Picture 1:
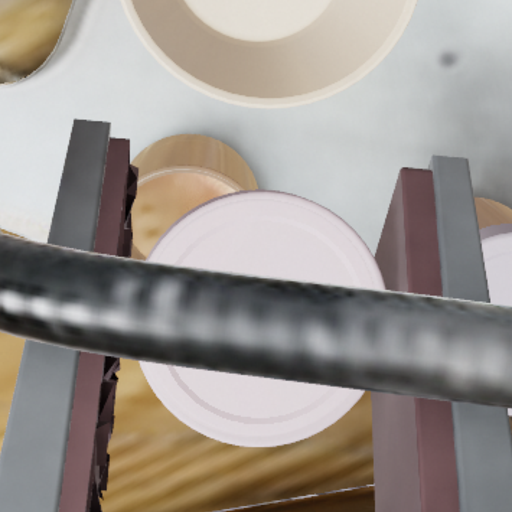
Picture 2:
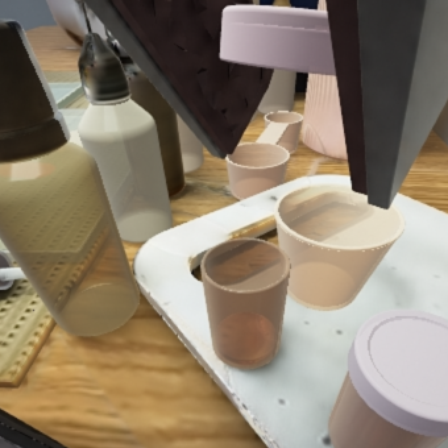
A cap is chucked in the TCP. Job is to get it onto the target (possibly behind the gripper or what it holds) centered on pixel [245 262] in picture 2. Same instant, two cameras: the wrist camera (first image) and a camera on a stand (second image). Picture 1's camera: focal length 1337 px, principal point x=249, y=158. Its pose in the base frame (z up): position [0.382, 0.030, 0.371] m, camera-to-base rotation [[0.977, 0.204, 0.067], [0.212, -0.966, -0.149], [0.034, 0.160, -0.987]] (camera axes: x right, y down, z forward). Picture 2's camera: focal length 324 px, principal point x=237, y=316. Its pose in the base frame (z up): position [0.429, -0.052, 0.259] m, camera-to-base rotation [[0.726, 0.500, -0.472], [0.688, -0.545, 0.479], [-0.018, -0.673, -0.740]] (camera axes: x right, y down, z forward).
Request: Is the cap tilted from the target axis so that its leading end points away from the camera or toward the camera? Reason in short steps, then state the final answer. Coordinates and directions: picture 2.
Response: If it were straight, the cap would be seen about 80° from end-on
It's seen about 88° from end-on
Its rear end leans 88 - 80 = 8° away from the camera, so its leading end points toward the camera
So: toward
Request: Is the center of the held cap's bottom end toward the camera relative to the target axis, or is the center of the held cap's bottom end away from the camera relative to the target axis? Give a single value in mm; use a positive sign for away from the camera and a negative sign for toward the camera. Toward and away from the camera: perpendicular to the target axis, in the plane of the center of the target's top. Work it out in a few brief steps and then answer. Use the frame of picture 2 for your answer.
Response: Picture 2: leading end at x=298, y=68, target at x=245, y=262
Picture 1: leading end at x=257, y=313, target at x=183, y=251
Let g be the gap along the axis, d the offset away from picture 2's camera, and s the offset to the right in picture 2
s ≈ 8.0 mm
In picture 2 it looks 28.5 mm out along the axis: 0.79 g + 0.62 d - 0.04 s = 28.5
In picture 1 it looks 5.4 mm out along the axis: 0.23 g - 0.84 d - 0.49 s = 5.4
Solving: g = 37.2 mm, d = -0.9 mm
So: -0.9
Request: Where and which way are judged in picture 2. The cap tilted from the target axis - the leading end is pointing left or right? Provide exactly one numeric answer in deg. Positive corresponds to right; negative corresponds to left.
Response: -5
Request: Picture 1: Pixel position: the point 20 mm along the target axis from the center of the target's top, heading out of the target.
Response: x=180, y=293
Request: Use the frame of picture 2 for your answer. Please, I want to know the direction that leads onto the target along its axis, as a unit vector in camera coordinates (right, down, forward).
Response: [0.02, 0.67, 0.74]
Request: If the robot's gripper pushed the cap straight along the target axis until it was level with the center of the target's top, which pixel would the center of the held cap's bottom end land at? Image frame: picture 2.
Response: x=279, y=266
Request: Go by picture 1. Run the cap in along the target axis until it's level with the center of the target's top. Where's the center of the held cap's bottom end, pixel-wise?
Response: x=245, y=229
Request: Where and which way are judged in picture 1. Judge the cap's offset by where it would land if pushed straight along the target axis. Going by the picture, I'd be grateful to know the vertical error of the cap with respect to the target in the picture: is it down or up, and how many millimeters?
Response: Up, 2.7 mm
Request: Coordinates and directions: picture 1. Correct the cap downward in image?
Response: Yes
